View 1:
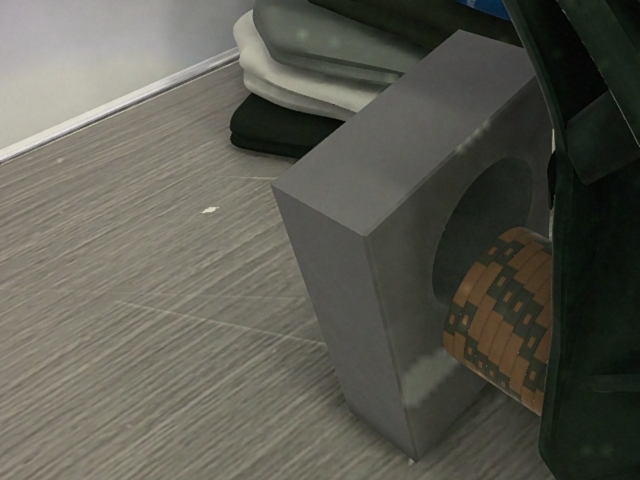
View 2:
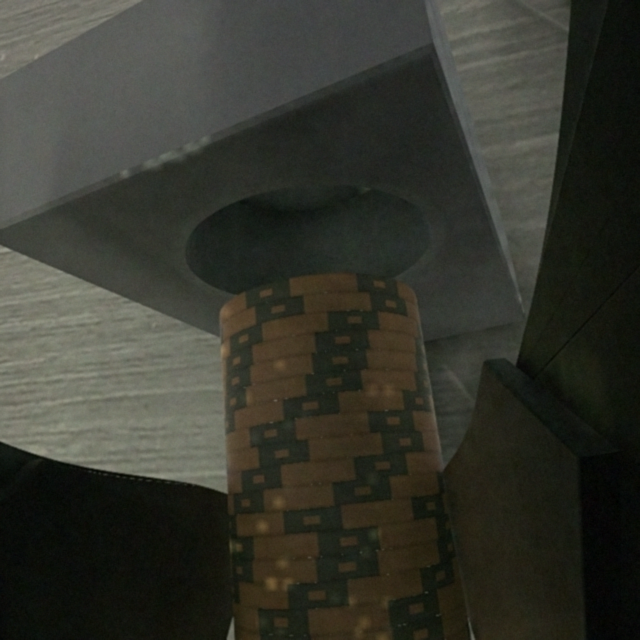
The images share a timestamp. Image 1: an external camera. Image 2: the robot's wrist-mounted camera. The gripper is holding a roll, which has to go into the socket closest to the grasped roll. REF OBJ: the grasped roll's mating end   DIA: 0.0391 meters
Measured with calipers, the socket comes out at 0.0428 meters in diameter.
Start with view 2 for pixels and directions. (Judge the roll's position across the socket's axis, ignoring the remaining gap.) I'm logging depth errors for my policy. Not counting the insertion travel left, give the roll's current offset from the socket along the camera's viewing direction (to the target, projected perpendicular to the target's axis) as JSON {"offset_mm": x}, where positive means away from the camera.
{"offset_mm": 15.8}
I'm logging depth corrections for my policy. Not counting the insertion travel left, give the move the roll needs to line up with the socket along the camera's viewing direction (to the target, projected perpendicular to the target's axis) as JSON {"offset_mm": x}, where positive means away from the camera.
{"offset_mm": -15.8}
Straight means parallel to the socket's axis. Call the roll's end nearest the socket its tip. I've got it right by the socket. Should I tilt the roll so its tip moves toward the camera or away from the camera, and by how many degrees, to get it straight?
Tip away from the camera, 2.3°
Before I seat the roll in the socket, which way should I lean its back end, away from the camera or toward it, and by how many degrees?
Toward the camera, by 2.3 degrees.
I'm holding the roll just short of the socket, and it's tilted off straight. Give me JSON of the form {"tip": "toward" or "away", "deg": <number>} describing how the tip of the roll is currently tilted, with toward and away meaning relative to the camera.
{"tip": "toward", "deg": 2.3}
